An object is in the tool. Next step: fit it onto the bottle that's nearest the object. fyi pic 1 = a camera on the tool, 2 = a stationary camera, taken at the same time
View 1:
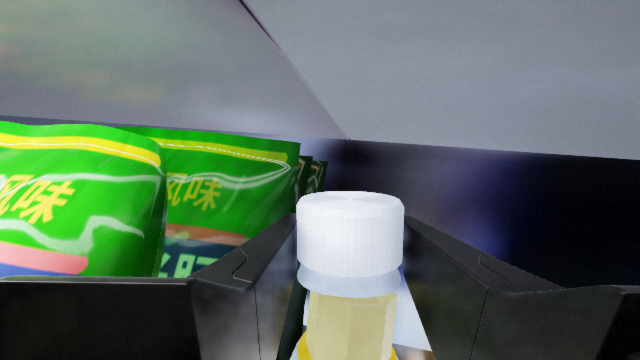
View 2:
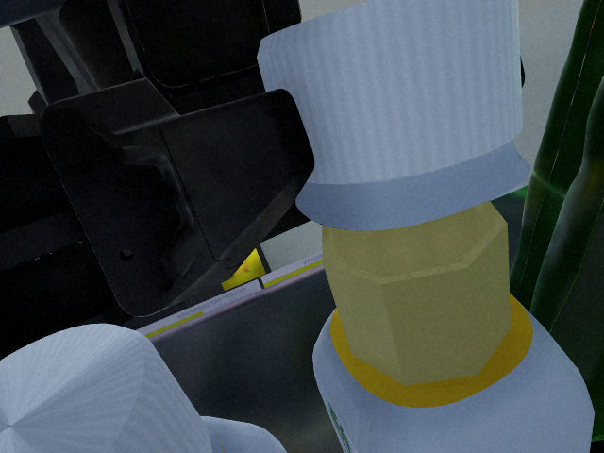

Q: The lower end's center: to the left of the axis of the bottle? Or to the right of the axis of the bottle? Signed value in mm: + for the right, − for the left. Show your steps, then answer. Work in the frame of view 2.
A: Lower end at [401, 180], bottle at [404, 223]
Gap along the axis ≈ 6.6 mm
Pushed straight on, it lands at [407, 213]
Its miss has a component of 4.2 px to the right
Scale that way ≈ 5.92 px/mm
Offset = 4.2 / 5.92 = 0.7 mm
So: +0.7
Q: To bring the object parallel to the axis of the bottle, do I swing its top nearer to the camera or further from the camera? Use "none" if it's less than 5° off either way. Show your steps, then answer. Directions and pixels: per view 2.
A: If it were straight, the object would be seen about 64° from end-on
It's seen about 72° from end-on
Its top leans 72 - 64 = 8° further from the camera, so its lower end points nearer to the camera
So: nearer
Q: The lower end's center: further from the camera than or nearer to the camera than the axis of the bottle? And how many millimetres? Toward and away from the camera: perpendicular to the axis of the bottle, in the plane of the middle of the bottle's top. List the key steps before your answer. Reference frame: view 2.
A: View 2: lower end at [401, 180], bottle at [404, 223]
View 1: lower end at [348, 271], bottle at [353, 287]
Let g be the gap along the axis, d the offset away from view 2's camera, and s the offset to the right in view 2
s ≈ 0.7 mm
In view 2 it looks 7.4 mm out along the axis: 0.85 g + 0.53 d = 7.4
In view 1 it looks 5.2 mm out along the axis: 0.94 g - 0.31 d + 0.16 s = 5.2
Solving: g = 6.6 mm, d = 3.5 mm
So: further, 3.5 mm
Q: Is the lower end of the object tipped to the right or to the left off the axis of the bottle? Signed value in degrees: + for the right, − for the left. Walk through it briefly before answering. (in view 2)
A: Lower end at [401, 180]
20 mm back along its center line: [381, 56]
If it were straight, that would be at [380, 58]
The difference has a component of 2.0 px to the right
At about 6.99 px/mm, that's 2.0 / 6.99 = 0.3 mm
Its top leans asin(0.3 / 20) = 1° that way, so its lower end points to the left
So: -1
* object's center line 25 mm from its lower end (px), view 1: [349, 202]
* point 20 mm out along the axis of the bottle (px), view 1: [358, 233]
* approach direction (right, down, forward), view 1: [-0.10, 1.00, 0.02]
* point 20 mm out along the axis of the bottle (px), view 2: [384, 110]
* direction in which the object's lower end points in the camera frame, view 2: [0.24, 0.90, 0.37]
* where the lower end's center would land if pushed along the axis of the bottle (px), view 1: [346, 289]
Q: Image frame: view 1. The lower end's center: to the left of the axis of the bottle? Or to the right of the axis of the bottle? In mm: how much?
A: left, 2.3 mm
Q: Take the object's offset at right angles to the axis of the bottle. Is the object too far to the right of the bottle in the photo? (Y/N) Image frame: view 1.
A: N
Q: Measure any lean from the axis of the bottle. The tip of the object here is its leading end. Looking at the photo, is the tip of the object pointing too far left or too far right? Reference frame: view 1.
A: It's pointing too far right.
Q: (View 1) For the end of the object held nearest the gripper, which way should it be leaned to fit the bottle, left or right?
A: right
